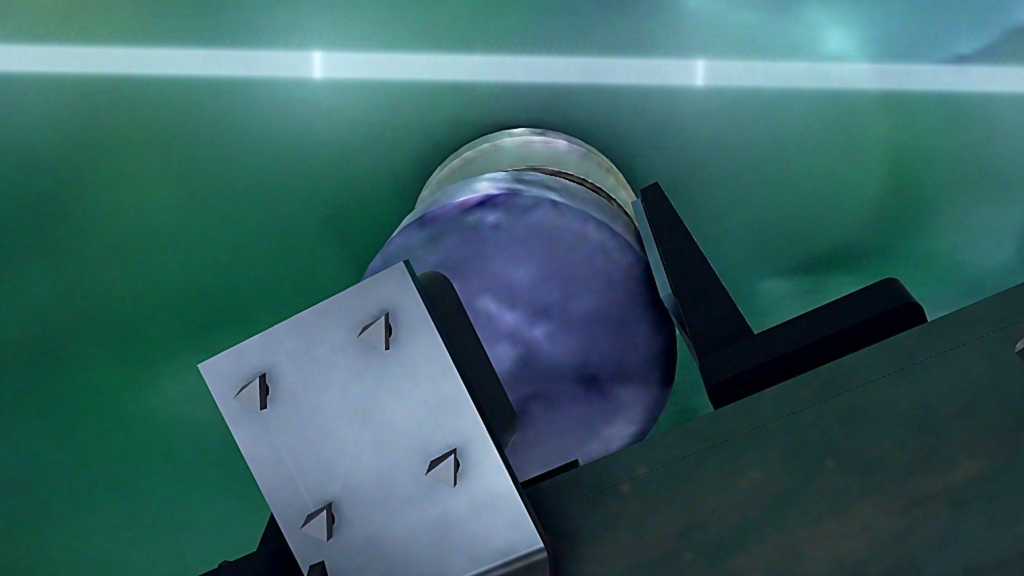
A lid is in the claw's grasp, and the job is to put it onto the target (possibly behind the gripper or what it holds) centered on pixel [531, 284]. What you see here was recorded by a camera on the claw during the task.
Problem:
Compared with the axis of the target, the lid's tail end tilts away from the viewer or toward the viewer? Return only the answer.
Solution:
toward
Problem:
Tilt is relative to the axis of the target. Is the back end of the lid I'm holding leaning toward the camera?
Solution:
Yes.
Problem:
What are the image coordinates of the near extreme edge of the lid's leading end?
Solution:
[502, 171]
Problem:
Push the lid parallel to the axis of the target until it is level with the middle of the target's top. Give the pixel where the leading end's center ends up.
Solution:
[514, 280]
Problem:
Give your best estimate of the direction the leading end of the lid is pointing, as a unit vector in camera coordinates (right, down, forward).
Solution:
[0.08, -0.34, 0.94]
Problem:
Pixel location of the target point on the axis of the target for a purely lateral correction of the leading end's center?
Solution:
[536, 322]
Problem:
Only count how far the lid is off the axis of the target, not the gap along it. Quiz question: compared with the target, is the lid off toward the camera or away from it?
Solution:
Toward it
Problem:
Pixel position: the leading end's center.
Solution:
[517, 318]
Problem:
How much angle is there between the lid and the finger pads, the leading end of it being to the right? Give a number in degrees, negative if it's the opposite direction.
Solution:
0
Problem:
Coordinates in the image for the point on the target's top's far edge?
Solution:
[542, 394]
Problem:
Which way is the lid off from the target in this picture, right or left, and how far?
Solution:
Left, 4 mm
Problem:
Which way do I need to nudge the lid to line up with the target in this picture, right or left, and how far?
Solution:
Right, 4 mm
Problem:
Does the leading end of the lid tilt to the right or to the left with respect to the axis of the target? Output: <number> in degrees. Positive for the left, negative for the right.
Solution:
-6
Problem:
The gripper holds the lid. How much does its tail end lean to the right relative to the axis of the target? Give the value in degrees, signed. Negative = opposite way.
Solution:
-6
